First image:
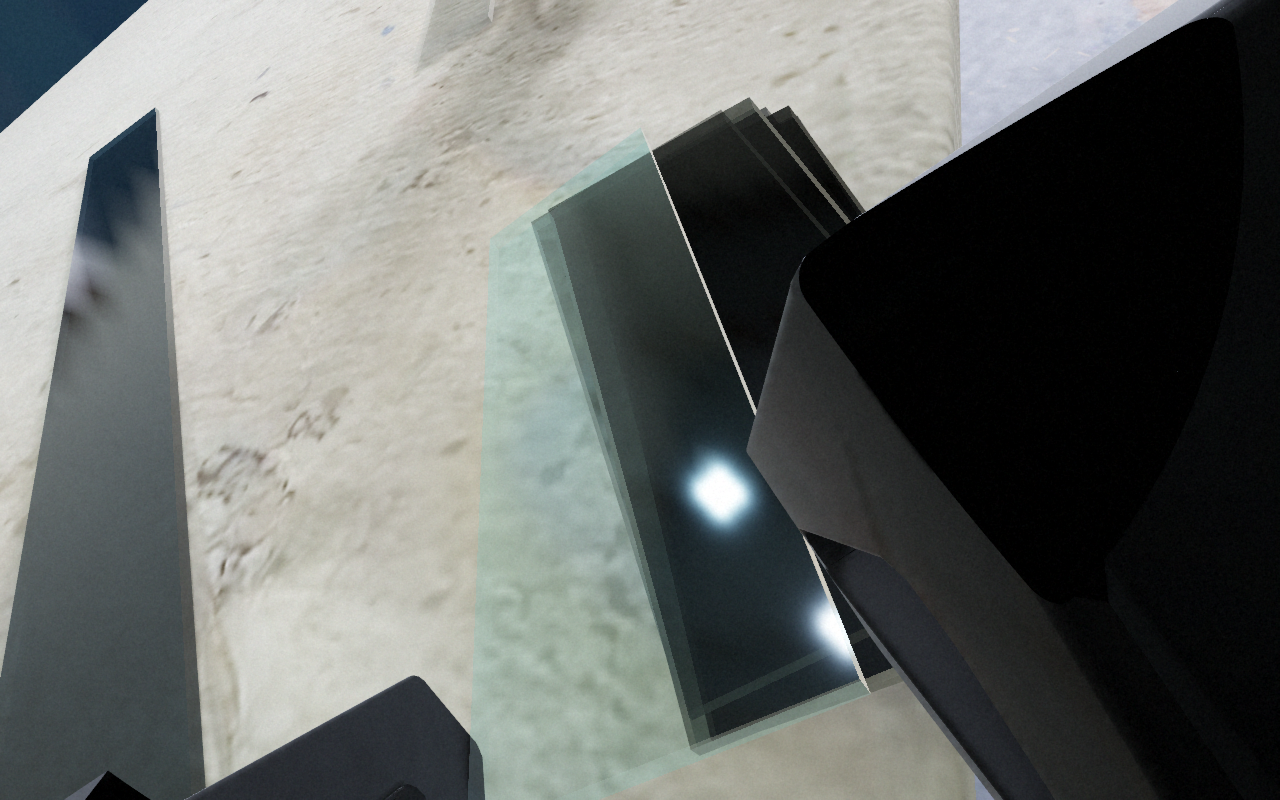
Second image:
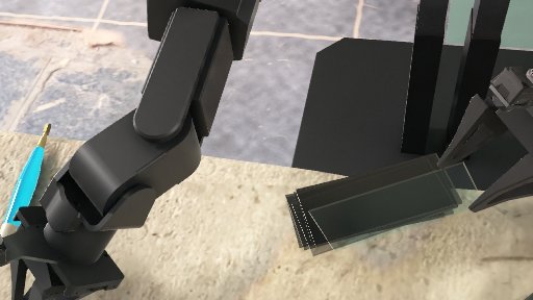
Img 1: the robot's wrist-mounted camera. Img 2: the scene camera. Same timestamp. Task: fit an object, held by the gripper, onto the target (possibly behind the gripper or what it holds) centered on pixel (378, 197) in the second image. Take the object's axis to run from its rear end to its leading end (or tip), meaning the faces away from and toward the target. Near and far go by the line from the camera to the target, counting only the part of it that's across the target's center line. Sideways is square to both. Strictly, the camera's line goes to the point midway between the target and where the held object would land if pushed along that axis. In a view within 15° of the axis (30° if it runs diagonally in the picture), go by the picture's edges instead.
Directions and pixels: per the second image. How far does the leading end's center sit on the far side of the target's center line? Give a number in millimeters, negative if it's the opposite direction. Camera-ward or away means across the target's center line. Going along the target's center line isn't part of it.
-19.9
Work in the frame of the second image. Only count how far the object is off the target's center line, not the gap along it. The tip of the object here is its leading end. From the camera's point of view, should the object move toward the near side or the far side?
Toward the far side.
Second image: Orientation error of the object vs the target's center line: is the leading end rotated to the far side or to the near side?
far side
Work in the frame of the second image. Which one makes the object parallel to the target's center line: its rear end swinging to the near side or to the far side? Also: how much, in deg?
5 degrees to the far side
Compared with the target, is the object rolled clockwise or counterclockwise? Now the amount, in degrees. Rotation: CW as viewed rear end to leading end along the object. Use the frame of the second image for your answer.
2 degrees clockwise
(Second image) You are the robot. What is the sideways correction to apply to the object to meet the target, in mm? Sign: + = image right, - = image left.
-16.7 mm
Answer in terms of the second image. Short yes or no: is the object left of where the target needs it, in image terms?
No
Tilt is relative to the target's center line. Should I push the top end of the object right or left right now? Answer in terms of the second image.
Right
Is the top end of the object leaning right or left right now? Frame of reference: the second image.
Left
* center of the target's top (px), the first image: (729, 320)
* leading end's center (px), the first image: (598, 354)
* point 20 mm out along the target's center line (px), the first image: (693, 251)
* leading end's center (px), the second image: (394, 208)
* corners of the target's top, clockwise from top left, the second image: (296, 192), (436, 152), (463, 202), (315, 245)
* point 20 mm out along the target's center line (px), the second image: (378, 186)
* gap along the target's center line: 13.6 mm
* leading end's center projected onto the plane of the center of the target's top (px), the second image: (393, 215)
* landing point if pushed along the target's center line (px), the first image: (628, 395)
